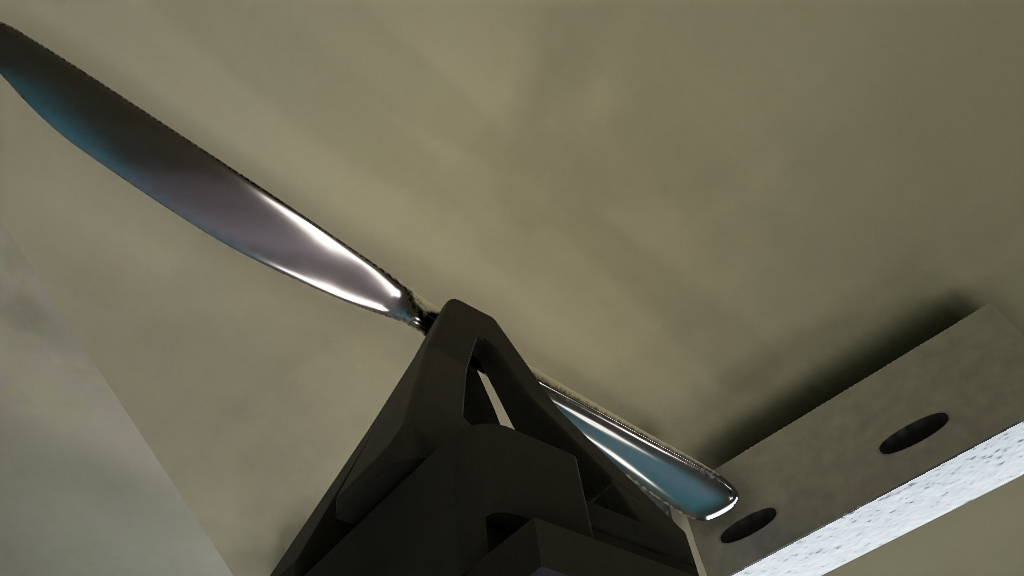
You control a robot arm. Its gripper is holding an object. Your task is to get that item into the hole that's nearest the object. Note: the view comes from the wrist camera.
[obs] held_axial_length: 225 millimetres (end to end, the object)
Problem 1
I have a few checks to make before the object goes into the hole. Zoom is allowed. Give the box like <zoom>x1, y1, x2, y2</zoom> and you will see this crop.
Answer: <zoom>580, 306, 850, 576</zoom>
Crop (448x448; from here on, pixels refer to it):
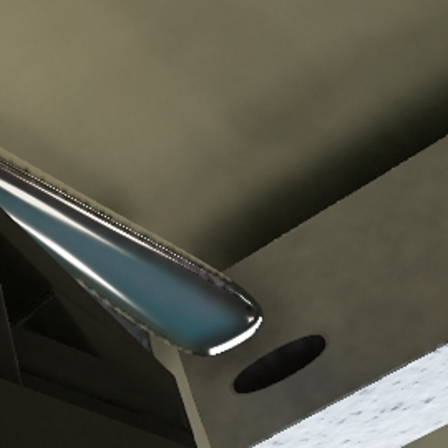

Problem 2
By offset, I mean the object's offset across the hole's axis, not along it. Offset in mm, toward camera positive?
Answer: -5.5 mm

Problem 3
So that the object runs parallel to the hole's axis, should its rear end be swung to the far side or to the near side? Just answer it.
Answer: near side

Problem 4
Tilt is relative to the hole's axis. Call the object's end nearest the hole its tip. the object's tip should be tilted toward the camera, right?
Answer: no

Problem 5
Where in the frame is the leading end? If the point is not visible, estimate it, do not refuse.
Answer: (240, 339)

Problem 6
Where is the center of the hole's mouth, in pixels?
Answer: (278, 364)

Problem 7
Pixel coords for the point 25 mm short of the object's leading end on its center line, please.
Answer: (142, 276)

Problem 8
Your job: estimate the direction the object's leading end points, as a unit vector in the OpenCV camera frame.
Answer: [0.79, 0.54, 0.30]

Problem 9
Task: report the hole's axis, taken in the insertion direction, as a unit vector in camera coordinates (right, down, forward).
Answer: [0.70, 0.51, 0.51]

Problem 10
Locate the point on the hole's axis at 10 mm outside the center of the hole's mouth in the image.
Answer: (249, 345)

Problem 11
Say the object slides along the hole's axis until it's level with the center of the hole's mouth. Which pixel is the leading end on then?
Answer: (256, 349)

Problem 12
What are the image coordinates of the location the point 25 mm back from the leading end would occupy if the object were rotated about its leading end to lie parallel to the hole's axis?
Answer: (162, 289)

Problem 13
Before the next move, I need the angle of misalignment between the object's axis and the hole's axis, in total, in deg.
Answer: 13
